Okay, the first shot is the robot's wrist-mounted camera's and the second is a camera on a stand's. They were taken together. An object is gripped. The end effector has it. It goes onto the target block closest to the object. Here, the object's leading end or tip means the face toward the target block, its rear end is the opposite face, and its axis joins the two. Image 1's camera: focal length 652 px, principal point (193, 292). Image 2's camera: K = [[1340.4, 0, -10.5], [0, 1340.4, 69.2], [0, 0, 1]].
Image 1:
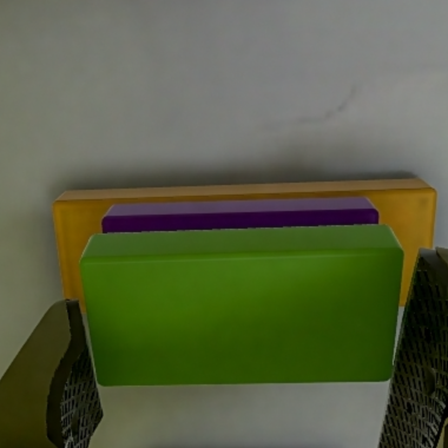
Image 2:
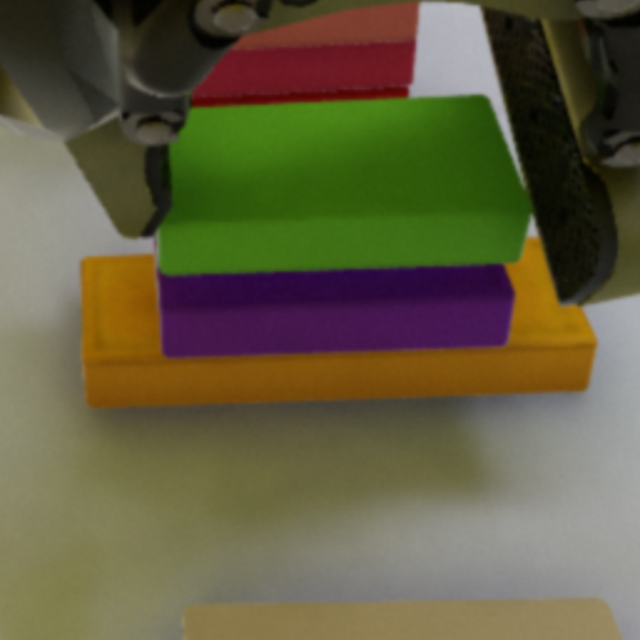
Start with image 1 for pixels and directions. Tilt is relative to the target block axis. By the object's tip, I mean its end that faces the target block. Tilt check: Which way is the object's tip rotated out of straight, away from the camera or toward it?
The tip is rotated 6.9° toward the camera.
